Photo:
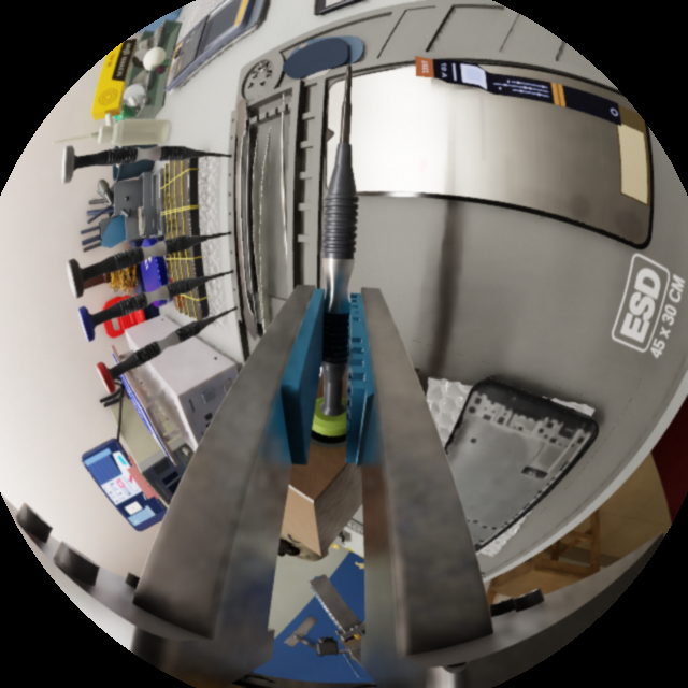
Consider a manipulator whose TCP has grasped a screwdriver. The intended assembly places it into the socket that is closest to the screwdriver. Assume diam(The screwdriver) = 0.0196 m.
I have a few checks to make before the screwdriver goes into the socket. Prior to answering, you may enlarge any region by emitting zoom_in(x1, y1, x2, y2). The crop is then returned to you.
zoom_in(200, 200, 480, 480)
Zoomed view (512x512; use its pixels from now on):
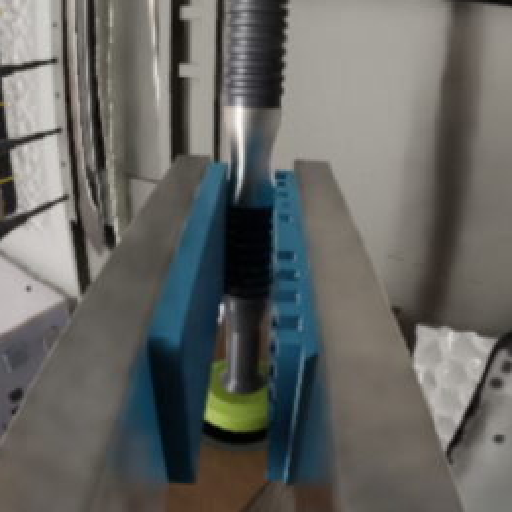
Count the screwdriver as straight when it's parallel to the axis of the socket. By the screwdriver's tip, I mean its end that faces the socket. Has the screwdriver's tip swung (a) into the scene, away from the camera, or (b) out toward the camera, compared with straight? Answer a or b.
b
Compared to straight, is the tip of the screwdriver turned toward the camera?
Yes
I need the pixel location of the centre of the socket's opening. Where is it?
x=239, y=408
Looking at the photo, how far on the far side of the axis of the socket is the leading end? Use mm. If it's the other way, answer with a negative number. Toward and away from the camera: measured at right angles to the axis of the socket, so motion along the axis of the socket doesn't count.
+0.3
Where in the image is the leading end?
x=241, y=401
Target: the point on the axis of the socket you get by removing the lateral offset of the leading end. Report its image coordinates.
x=239, y=402
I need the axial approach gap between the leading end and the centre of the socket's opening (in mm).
1.9 mm
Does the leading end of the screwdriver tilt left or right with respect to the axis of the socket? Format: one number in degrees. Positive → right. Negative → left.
-1
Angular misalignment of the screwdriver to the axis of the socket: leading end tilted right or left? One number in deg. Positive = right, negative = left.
-1
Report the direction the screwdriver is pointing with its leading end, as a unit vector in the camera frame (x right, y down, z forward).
[-0.05, 0.91, 0.41]
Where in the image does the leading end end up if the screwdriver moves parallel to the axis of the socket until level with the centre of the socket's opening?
x=241, y=407
